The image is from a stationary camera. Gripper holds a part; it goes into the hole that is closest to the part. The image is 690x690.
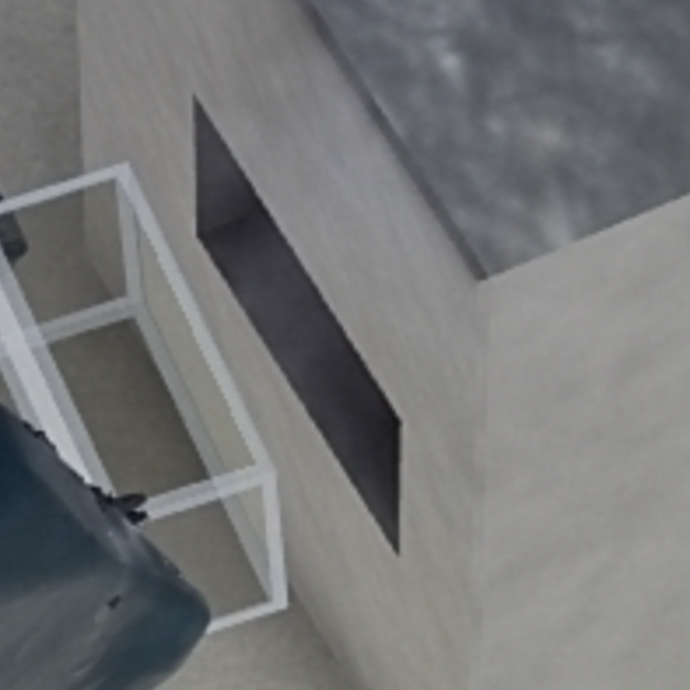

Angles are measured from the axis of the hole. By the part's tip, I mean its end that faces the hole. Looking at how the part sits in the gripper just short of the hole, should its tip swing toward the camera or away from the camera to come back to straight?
Its tip should swing 4.9° away from the camera.

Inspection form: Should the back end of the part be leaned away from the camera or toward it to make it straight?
The back end should be leaned 4.9° toward the camera.

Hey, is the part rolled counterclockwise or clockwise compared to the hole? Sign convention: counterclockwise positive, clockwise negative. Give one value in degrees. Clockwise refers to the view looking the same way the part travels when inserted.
4.4

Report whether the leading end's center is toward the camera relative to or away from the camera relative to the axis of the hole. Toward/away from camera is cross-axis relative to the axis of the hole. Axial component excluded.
away

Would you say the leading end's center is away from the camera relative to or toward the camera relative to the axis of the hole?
away

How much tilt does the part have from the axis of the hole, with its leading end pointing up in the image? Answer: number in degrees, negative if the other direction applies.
-4.7

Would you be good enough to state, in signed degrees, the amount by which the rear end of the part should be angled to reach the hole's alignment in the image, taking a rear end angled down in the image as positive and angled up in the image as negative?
+4.7°

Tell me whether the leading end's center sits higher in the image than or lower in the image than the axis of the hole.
lower

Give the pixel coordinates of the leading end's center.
[207, 383]

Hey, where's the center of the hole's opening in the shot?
[296, 325]

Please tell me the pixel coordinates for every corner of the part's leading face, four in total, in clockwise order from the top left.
[127, 161], [275, 470], [288, 606], [142, 300]

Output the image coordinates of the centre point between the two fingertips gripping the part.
[80, 429]

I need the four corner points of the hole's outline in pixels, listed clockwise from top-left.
[193, 91], [401, 420], [399, 560], [196, 235]

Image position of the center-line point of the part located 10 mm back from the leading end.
[68, 428]

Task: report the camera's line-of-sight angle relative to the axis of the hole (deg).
74.8 deg

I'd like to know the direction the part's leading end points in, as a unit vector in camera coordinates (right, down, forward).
[0.92, -0.31, 0.23]

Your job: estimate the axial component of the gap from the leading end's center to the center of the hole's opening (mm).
6.3 mm

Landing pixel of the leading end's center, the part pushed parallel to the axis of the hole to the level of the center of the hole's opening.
[290, 348]

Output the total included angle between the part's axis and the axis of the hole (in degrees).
6.8 deg
